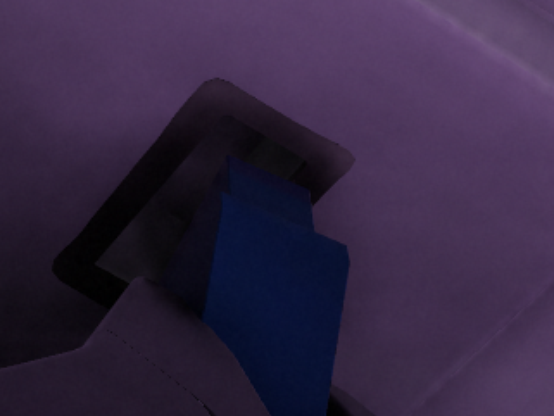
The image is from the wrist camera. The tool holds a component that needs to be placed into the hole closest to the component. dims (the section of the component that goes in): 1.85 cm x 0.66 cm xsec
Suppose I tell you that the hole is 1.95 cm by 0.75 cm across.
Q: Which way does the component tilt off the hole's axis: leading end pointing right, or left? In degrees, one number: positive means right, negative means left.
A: -6
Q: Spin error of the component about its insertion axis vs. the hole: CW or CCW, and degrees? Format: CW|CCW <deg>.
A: CCW 8
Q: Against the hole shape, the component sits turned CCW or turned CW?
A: CCW
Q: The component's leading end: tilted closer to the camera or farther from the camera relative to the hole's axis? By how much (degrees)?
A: farther, 14 degrees
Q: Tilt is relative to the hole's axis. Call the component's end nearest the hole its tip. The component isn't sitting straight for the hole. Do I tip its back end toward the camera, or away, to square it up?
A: Away
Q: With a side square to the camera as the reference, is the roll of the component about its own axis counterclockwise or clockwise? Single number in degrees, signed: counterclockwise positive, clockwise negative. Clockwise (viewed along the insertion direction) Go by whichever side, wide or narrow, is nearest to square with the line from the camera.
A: -28
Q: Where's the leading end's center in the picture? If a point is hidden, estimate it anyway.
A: (212, 275)
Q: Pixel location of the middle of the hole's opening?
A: (196, 217)
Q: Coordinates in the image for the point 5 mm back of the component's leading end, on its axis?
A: (213, 309)
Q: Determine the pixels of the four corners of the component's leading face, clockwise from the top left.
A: (227, 154), (310, 189), (198, 390), (117, 358)
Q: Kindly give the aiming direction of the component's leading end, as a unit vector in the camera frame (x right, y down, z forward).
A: [-0.09, -0.44, 0.89]
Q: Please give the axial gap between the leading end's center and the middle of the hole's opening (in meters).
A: 0.0055 m
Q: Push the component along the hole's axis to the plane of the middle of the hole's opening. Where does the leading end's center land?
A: (221, 226)
